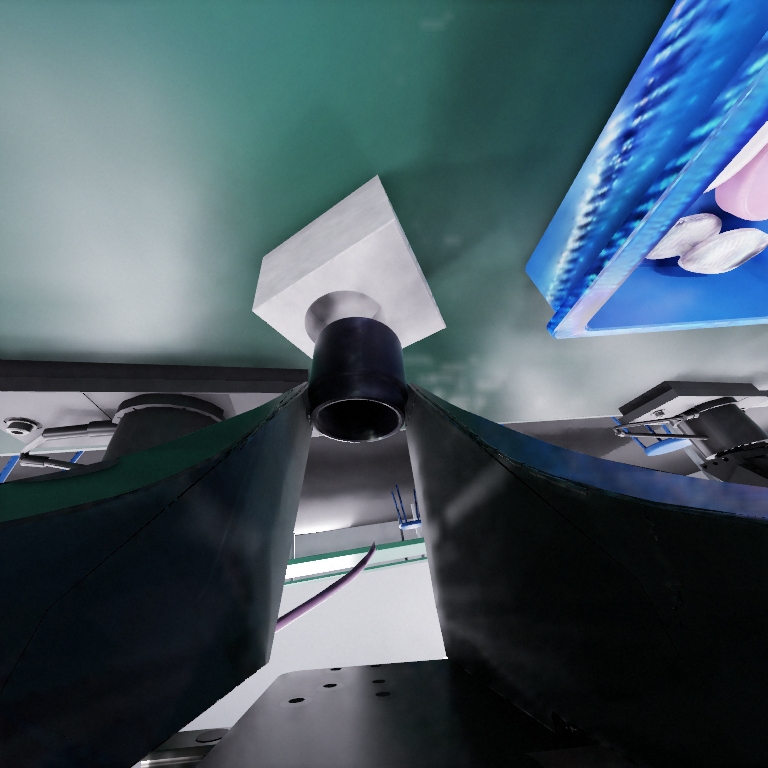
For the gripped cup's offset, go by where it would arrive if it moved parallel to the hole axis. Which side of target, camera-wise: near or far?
Near.

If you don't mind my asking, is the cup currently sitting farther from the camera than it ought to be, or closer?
closer

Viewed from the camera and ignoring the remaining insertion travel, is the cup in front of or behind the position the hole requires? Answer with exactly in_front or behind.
in_front

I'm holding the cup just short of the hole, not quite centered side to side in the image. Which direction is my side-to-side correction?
Leftward.

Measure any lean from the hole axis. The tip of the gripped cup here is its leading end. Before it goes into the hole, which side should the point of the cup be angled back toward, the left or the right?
It should be angled back toward the left.
